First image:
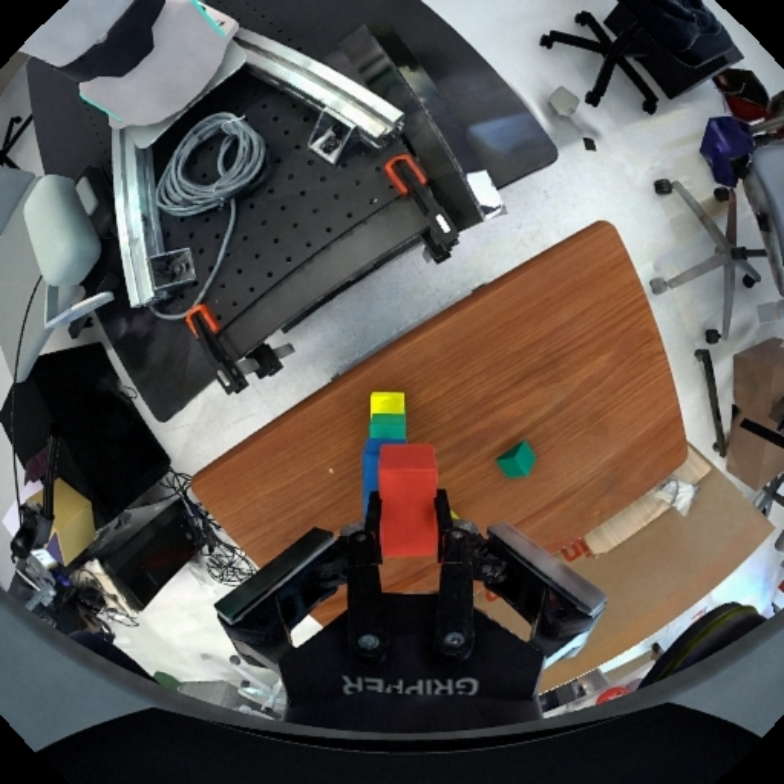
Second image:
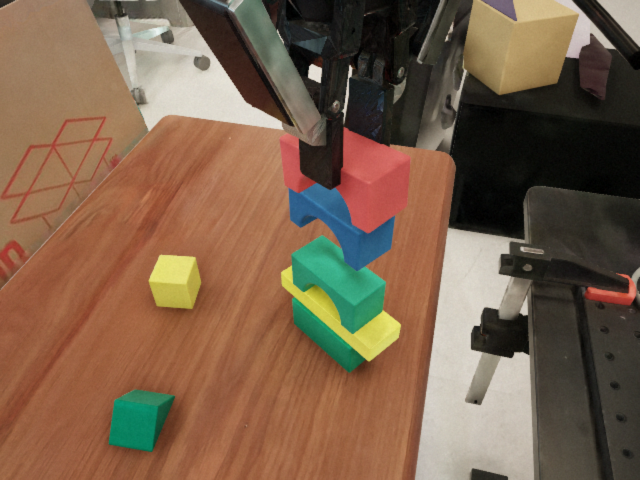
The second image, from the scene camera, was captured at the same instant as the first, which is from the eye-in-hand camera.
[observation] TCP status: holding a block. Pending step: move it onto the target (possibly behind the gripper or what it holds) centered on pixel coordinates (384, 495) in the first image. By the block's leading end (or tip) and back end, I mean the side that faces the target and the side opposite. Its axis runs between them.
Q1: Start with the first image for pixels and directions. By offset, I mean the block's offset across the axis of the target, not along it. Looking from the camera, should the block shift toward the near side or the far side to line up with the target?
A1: Far side

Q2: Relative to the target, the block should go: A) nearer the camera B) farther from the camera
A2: B

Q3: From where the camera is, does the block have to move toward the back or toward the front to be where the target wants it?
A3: back

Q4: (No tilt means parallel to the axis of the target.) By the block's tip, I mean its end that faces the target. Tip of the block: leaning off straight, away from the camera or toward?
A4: Toward

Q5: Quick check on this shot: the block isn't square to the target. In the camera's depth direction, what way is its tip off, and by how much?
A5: Toward the camera, 3°

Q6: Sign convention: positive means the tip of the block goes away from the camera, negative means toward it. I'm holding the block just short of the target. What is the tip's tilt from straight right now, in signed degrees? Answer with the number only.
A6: -3

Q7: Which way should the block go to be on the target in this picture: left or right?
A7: left

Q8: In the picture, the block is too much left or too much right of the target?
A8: Too much right

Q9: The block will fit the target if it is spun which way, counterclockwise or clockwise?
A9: clockwise

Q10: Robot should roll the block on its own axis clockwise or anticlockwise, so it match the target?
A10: clockwise
